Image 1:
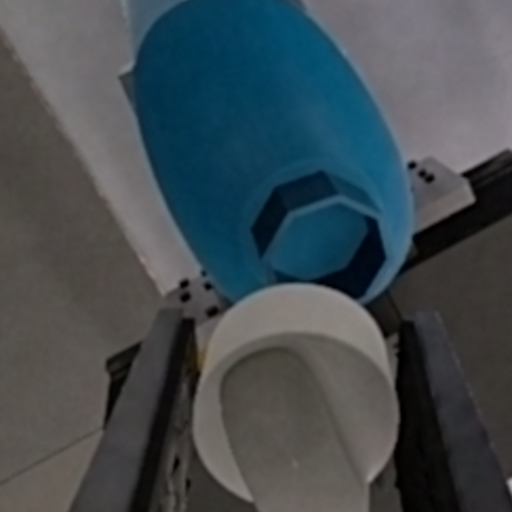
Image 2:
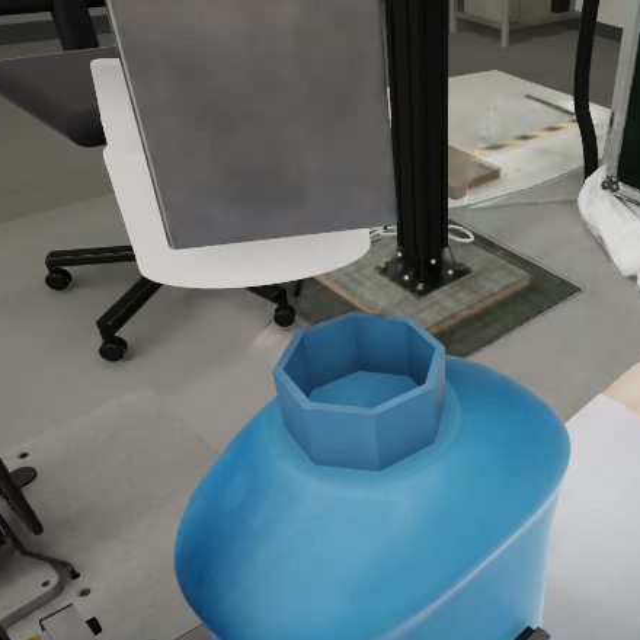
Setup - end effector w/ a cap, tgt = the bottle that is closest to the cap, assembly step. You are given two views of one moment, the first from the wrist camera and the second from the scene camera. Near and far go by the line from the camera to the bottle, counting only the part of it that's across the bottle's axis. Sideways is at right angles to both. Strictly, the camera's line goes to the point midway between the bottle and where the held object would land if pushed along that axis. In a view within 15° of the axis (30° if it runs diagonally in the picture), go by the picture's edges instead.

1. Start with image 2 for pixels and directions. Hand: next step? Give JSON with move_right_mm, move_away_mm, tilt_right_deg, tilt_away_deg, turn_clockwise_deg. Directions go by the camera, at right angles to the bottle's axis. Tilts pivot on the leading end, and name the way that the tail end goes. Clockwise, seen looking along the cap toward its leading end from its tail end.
{"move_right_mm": 12.2, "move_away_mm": -8.8, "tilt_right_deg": 1, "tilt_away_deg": -13, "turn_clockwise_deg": 0}
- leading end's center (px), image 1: (296, 364)
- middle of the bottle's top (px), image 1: (329, 258)
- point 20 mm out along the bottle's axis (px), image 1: (361, 314)
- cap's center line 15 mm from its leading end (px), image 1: (296, 422)
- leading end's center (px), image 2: (261, 251)
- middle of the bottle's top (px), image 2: (362, 358)
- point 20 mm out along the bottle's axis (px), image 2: (351, 247)
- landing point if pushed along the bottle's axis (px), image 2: (278, 336)
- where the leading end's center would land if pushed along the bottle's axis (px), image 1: (278, 315)

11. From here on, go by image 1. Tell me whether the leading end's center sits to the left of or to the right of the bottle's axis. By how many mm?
left, 14 mm

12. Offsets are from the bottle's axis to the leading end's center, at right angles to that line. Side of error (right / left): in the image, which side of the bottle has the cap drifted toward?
Left
